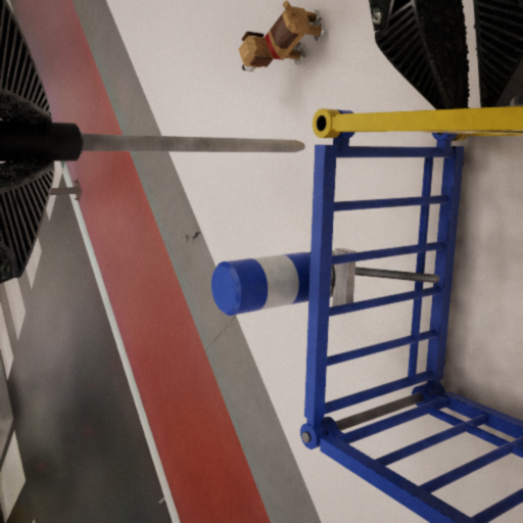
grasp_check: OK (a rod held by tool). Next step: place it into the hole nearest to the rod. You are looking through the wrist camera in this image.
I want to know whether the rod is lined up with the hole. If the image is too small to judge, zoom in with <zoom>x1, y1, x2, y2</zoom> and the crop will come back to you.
<zoom>240, 90, 360, 210</zoom>
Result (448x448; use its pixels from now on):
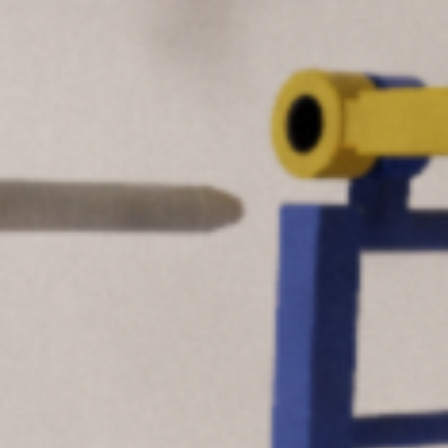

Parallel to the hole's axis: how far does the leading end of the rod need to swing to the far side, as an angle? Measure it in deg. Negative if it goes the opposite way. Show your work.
Leading end at [234, 210]
30 mm back along its center line: [50, 206]
If it were straight, that would be at [35, 208]
The difference has a component of 14.4 px to the near side
At about 4.78 px/mm, that's 14.4 / 4.78 = 3.0 mm
Its rear end leans asin(3.0 / 30) = 6° that way, so its leading end points to the far side
Final answer: -6

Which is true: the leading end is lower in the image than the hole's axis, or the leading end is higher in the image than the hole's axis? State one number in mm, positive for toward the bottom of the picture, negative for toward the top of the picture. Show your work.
Leading end at [234, 210], hole at [304, 124]
Gap along the axis ≈ 14.0 mm
Pushed straight in, it lands at [319, 210]
Its miss has a component of 86.1 px toward the bottom of the picture
Scale that way ≈ 7.87 px/mm
Offset = 86.1 / 7.87 = 10.9 mm
Final answer: 10.9

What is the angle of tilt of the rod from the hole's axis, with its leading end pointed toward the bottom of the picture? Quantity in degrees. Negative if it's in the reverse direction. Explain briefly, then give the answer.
Leading end at [234, 210]
30 mm back along its center line: [50, 206]
If it were straight, that would be at [35, 208]
The difference has a component of 2.3 px toward the top of the picture
At about 8.63 px/mm, that's 2.3 / 8.63 = 0.3 mm
Its rear end leans asin(0.3 / 30) = 1° that way, so its leading end points toward the bottom of the picture
Final answer: 1

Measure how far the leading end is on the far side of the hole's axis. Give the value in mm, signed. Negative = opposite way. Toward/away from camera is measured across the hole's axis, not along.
-3.8
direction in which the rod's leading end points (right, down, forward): [0.76, -0.11, 0.64]
